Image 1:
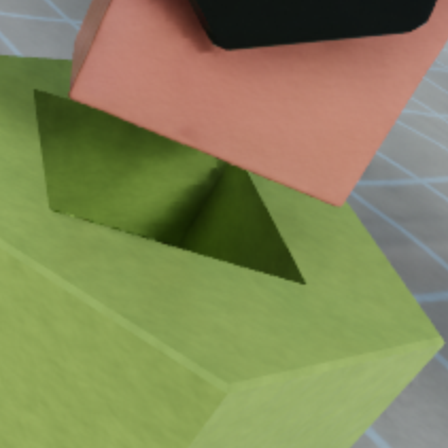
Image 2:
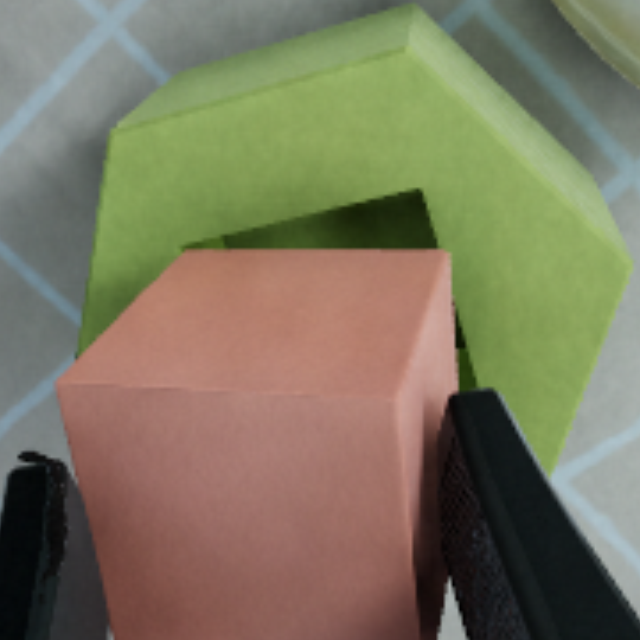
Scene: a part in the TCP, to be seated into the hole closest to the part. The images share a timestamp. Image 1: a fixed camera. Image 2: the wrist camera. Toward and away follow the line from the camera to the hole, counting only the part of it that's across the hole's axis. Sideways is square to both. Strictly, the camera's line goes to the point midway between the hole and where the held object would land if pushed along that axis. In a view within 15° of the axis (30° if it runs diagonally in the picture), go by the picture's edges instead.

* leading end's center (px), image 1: (187, 115)
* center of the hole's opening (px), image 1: (155, 176)
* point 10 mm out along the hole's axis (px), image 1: (187, 118)
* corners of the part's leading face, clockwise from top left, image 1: (72, 44), (280, 126), (342, 211), (64, 100)
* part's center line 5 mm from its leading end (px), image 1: (204, 82)
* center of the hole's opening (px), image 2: (331, 331)
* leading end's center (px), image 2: (325, 370)
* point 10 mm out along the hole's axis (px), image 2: (324, 367)
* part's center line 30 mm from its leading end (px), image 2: (254, 514)
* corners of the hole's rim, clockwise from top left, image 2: (174, 247), (421, 185), (486, 415), (254, 459)
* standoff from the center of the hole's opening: 10 mm
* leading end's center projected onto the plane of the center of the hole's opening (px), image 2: (333, 333)
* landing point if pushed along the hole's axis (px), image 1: (153, 176)
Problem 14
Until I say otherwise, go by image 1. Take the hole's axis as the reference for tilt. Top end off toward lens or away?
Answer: away
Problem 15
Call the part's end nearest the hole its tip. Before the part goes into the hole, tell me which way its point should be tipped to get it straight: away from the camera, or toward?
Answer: Away
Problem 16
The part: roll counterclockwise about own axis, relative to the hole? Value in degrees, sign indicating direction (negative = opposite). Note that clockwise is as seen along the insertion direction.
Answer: -11
